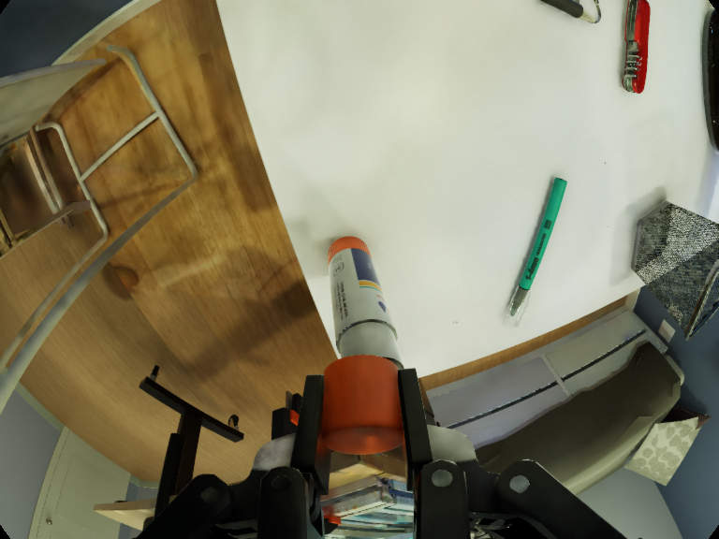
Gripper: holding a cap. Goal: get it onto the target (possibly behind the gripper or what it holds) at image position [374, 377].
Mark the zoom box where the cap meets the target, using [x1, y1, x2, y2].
[260, 300, 460, 500]
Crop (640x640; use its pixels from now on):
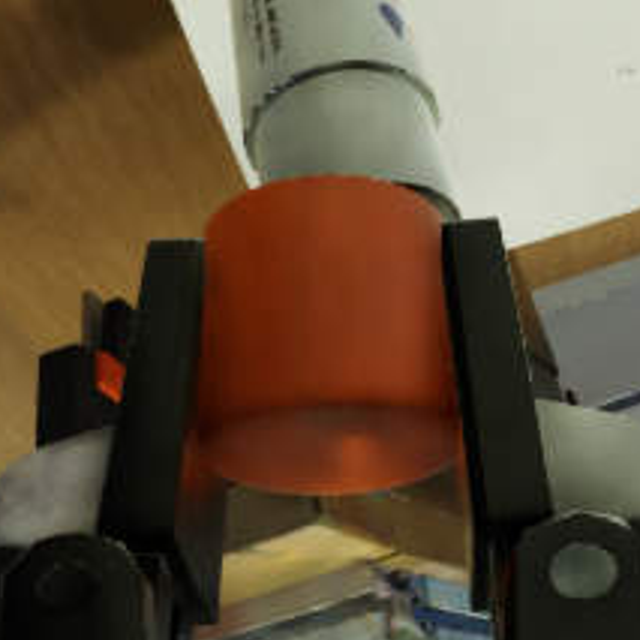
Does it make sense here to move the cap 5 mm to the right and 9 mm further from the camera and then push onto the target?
Not yet. Swing the cap's tail end 7° to the right and 4° nearer to the camera, pivoting on its leading end. Then make that move, and guide it straight on.
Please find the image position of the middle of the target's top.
[367, 246]
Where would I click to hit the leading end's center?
[325, 246]
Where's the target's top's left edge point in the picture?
[269, 264]
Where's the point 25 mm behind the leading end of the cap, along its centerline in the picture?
[334, 453]
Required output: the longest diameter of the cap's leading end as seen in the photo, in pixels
246 px
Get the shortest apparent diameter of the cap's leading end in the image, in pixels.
133 px
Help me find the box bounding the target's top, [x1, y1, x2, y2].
[268, 181, 463, 301]
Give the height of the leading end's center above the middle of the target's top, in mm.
5 mm
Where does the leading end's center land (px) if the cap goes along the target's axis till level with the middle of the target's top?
[319, 210]
